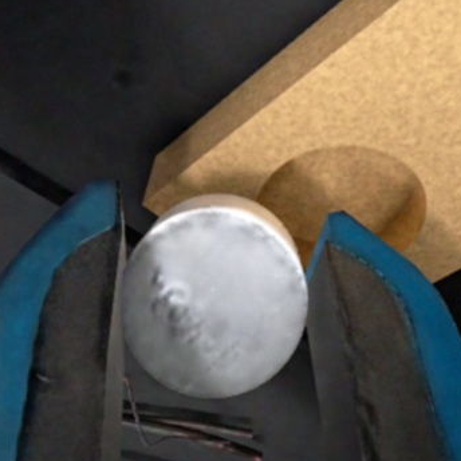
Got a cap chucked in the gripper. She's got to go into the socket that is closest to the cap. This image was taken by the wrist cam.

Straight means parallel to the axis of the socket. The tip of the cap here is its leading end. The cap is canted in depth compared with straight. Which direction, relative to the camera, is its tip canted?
Away from the camera
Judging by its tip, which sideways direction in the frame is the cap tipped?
Left
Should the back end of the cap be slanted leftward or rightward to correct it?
It should be slanted leftward.
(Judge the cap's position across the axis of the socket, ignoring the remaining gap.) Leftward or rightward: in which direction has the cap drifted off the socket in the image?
Leftward
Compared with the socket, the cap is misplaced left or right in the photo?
Left
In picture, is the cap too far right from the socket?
No
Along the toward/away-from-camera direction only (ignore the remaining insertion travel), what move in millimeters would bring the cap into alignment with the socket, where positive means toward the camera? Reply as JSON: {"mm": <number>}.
{"mm": 7}
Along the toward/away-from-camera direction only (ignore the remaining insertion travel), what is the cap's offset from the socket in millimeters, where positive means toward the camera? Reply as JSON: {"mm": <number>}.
{"mm": -7}
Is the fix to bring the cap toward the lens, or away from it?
Toward the lens, 7 mm.
